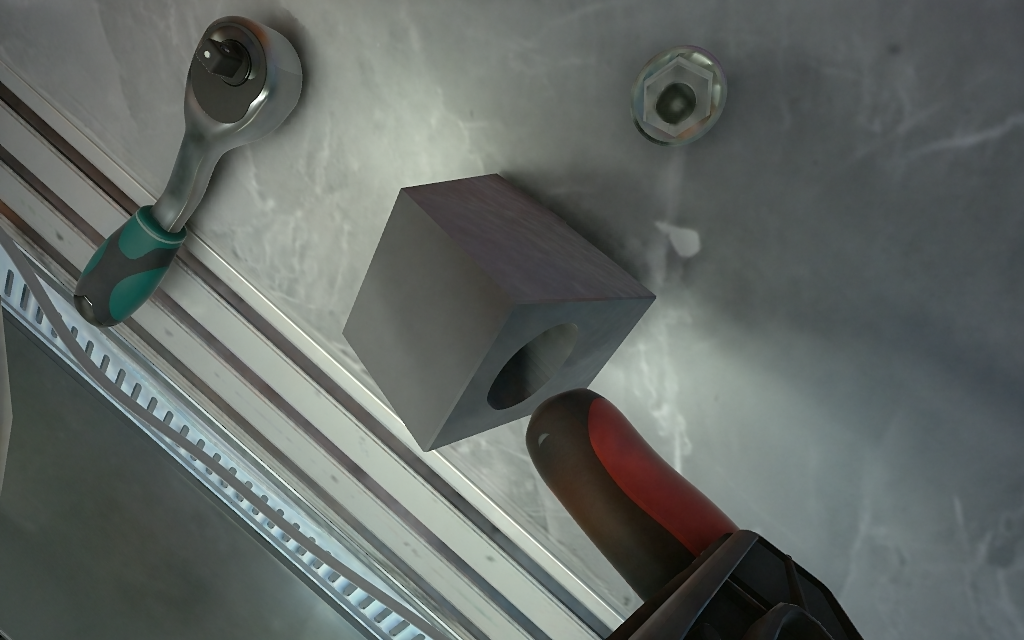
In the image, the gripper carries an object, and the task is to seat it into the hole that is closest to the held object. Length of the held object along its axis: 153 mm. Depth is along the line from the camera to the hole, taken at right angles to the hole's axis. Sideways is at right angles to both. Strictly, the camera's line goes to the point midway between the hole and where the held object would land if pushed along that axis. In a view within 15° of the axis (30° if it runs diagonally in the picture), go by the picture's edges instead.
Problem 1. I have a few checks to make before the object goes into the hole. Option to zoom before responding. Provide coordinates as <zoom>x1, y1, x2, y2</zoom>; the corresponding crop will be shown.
<zoom>460, 250, 820, 610</zoom>
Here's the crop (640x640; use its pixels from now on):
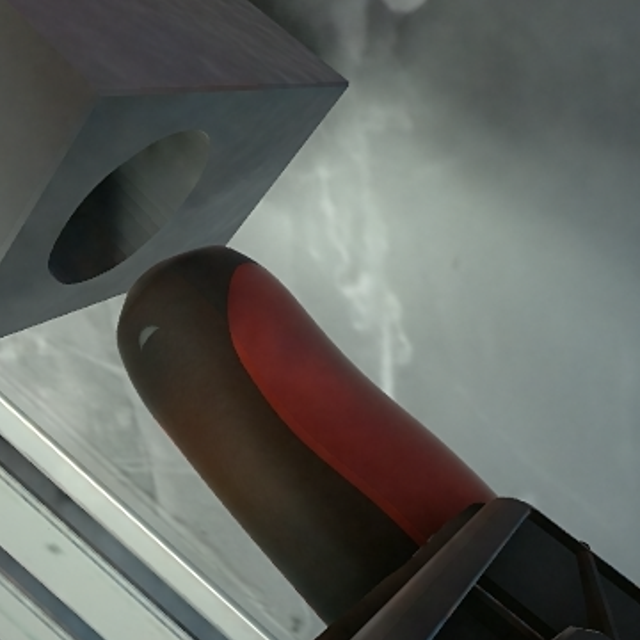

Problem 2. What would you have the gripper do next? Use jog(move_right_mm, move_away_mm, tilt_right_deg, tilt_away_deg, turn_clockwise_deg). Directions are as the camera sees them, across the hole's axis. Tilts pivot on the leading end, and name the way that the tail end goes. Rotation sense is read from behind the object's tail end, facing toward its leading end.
jog(3.6, 0.0, 0, -2, 0)

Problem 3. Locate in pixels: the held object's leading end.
(152, 277)

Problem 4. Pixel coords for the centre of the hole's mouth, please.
(132, 210)

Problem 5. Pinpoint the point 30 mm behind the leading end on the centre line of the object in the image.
(354, 500)

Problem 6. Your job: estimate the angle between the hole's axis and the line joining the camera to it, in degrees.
69.1°

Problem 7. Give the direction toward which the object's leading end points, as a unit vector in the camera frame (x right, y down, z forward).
[-0.63, -0.65, 0.43]

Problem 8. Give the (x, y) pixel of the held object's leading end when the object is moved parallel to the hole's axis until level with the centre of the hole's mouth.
(110, 230)

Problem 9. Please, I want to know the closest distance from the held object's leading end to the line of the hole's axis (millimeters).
3.6 mm
